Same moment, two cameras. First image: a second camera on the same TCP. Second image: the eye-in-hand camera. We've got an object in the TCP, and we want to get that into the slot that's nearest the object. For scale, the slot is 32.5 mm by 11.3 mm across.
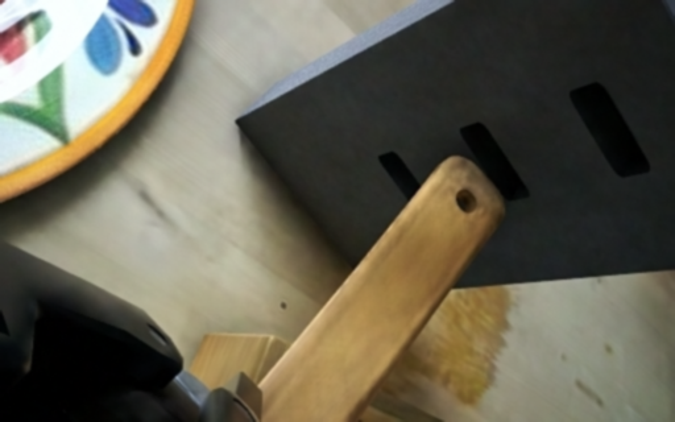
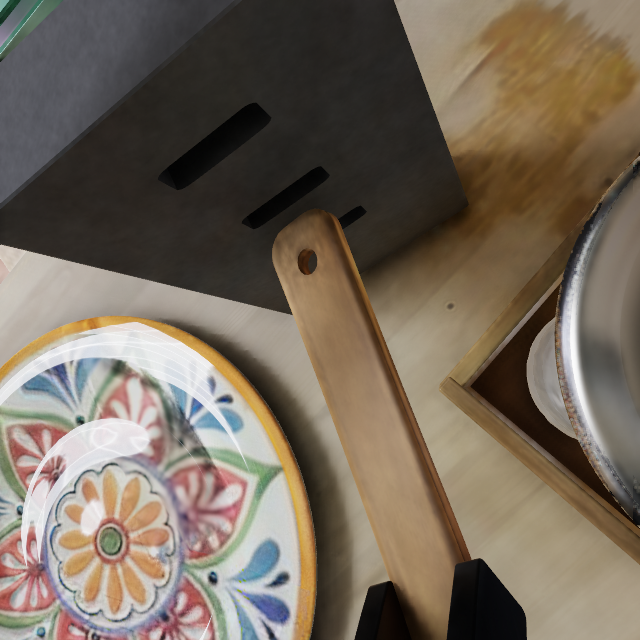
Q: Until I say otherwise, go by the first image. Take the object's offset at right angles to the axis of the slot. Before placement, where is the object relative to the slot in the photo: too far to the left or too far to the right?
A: It's too far to the left.
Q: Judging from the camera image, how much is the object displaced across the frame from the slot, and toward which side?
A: 1 mm toward the left
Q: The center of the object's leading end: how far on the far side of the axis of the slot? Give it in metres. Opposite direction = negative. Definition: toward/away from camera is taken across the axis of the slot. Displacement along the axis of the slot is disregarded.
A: 0.000
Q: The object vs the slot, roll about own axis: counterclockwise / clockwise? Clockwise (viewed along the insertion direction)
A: Counterclockwise
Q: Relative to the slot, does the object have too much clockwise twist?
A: No.
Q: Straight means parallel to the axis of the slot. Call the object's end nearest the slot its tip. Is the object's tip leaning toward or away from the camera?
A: It's leaning away from the camera.
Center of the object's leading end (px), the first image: [480, 179]
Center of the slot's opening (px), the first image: [494, 163]
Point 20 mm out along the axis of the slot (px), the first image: [468, 200]
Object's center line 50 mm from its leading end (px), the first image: [407, 271]
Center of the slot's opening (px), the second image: [285, 199]
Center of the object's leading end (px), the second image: [297, 223]
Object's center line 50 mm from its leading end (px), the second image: [350, 362]
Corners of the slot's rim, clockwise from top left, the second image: [238, 221], [319, 164], [331, 176], [255, 230]
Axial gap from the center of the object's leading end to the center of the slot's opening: 0.009 m
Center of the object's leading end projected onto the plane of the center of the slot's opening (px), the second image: [285, 200]
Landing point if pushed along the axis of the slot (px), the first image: [492, 162]
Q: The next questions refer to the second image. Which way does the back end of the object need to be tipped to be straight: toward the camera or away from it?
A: The back end needs to be tipped away from the camera.
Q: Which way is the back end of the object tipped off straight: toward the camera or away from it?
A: The back end is tipped toward the camera.
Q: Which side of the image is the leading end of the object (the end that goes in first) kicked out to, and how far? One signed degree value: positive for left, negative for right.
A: -6.4°
